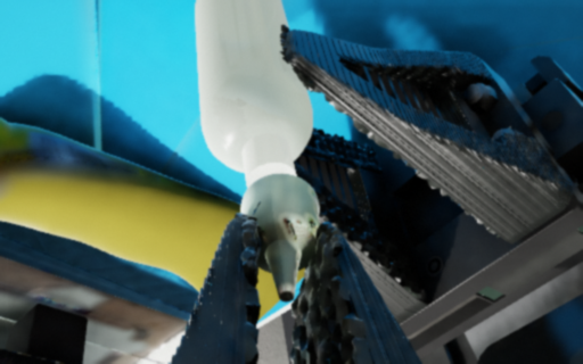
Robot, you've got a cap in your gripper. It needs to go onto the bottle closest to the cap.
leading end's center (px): [280, 206]
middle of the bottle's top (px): [271, 181]
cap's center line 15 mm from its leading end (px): [283, 258]
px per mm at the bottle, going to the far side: 3.2
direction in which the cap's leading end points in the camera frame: [-0.06, -0.54, 0.84]
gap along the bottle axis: 12.0 mm
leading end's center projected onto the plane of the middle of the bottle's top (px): [271, 162]
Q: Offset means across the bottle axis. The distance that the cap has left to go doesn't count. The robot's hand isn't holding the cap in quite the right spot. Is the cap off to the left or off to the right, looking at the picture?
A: It's off to the right.
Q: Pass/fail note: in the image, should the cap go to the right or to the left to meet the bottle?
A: To the left
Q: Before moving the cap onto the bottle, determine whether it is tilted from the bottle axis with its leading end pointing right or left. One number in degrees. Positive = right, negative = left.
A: 4.1
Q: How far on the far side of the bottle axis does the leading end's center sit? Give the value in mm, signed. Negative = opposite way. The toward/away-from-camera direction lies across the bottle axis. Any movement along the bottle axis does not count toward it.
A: -5.3
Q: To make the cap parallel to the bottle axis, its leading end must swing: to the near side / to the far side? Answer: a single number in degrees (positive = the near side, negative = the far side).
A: 14.4
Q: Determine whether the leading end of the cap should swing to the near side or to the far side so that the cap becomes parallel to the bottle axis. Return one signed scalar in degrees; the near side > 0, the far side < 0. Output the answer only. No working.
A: 14.4
